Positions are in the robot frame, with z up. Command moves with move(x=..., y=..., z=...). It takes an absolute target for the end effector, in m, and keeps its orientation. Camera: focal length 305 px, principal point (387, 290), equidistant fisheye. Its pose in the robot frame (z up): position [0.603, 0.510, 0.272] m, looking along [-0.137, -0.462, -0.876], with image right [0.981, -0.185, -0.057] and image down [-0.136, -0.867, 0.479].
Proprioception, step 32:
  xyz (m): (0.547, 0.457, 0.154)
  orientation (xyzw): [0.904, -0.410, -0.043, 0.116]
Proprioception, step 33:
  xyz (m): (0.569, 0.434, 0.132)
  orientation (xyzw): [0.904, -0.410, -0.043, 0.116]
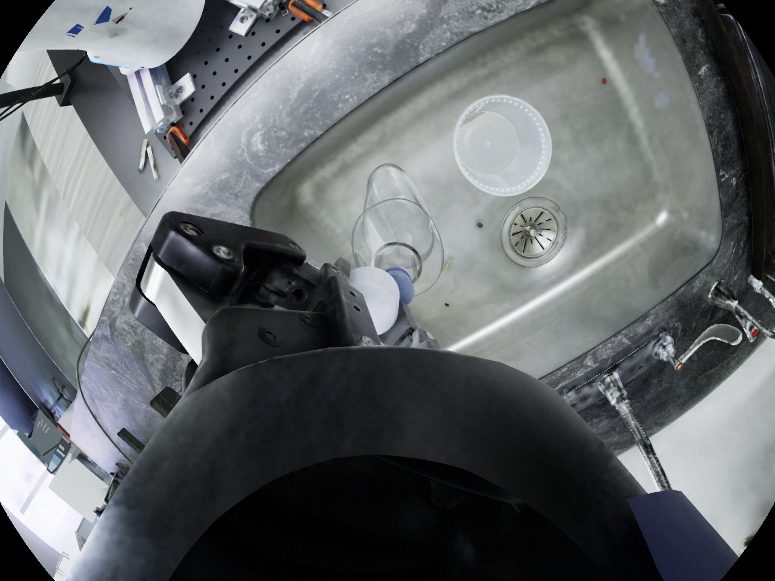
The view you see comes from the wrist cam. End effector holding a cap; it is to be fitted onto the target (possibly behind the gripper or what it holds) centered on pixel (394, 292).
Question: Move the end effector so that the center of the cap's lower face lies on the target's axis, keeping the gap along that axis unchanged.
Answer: move(x=0.582, y=0.432, z=0.132)
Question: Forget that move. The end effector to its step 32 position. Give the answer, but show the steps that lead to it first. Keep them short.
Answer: Now at (0.569, 0.434, 0.132)
Move by (-0.022, 0.023, 0.022)
x: 0.569 - 0.022 = 0.547
y: 0.434 + 0.023 = 0.457
z: 0.132 + 0.022 = 0.154
Answer: move(x=0.547, y=0.457, z=0.154)
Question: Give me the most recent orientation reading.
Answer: [0.904, -0.410, -0.043, 0.116]
